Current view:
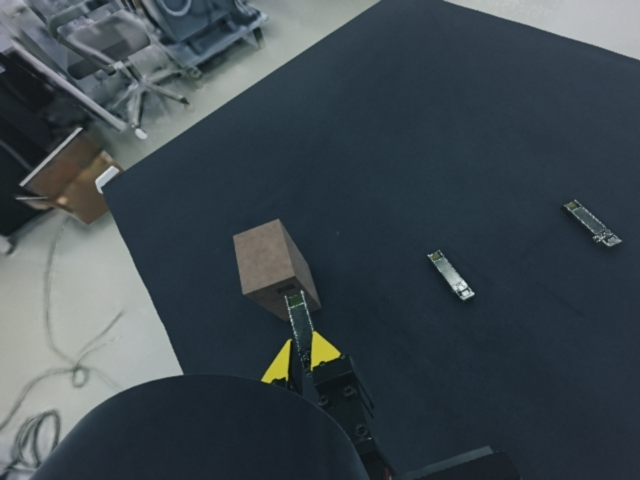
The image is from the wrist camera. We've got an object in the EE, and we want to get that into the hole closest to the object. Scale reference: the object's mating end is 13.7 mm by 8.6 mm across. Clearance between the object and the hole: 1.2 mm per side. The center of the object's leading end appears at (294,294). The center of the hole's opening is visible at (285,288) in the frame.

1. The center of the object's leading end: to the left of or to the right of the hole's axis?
Right

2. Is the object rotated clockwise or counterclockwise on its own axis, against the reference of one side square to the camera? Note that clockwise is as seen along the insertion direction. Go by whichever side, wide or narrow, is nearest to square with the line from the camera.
Counterclockwise

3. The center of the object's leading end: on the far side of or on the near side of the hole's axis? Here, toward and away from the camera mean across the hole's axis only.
Near side

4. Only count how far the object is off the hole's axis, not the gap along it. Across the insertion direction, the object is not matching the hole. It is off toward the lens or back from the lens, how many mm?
Toward the lens, 16.4 mm.

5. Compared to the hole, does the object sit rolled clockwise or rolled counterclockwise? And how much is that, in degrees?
1° clockwise
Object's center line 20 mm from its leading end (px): (301,319)
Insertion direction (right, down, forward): [-0.29, -0.82, 0.49]
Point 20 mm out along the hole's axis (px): (291,311)
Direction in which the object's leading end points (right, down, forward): [-0.29, -0.80, 0.53]
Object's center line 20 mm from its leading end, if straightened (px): (301,319)
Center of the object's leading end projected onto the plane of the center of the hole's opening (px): (290,279)
